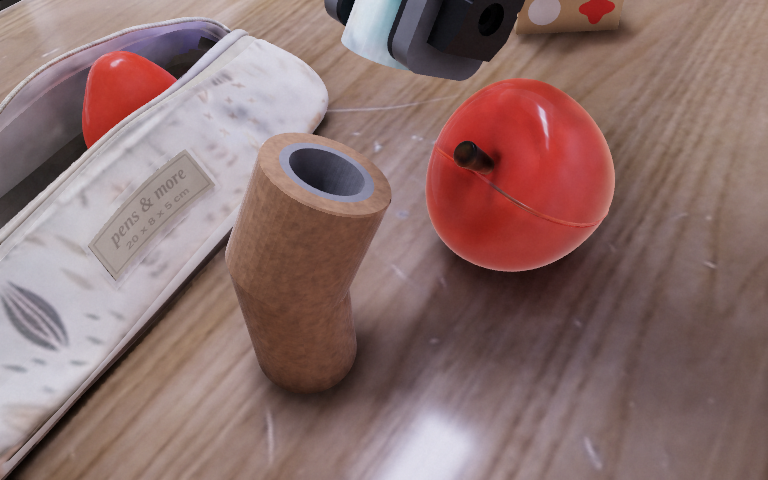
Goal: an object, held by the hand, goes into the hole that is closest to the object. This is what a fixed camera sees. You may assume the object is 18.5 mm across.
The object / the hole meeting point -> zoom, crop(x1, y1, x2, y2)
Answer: crop(200, 0, 530, 330)
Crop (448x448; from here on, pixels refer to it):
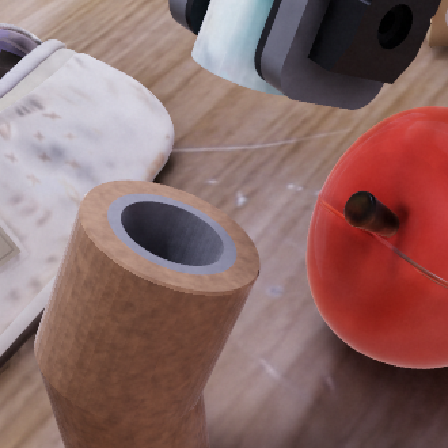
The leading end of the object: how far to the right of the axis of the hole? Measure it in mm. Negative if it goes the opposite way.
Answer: 1.2
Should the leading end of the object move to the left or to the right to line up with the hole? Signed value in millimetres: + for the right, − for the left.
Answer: -1.2
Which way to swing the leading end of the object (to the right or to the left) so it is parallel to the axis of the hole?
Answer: Left
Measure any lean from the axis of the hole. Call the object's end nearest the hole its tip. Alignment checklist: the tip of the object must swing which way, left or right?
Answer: left
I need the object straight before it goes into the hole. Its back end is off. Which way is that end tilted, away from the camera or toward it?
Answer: Away from the camera.
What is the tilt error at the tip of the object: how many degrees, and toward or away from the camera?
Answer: 5° toward the camera
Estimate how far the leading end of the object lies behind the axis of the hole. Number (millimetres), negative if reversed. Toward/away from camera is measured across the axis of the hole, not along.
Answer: -0.9
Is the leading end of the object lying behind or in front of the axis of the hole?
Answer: In front
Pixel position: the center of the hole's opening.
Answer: (173, 232)
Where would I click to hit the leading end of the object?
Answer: (246, 72)
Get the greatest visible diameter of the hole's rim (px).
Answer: 110 px
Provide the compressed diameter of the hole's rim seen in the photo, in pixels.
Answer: 53 px
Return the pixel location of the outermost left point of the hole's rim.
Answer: (122, 211)
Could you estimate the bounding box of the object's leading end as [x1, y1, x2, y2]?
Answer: [191, 49, 300, 96]
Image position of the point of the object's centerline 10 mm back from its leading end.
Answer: (266, 10)
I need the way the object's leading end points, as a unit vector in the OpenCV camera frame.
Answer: [-0.32, 0.83, 0.46]
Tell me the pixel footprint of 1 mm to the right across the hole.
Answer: 5.6
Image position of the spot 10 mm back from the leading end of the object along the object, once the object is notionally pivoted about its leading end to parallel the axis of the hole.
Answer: (270, 13)
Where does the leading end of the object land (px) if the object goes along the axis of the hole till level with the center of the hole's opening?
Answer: (178, 237)
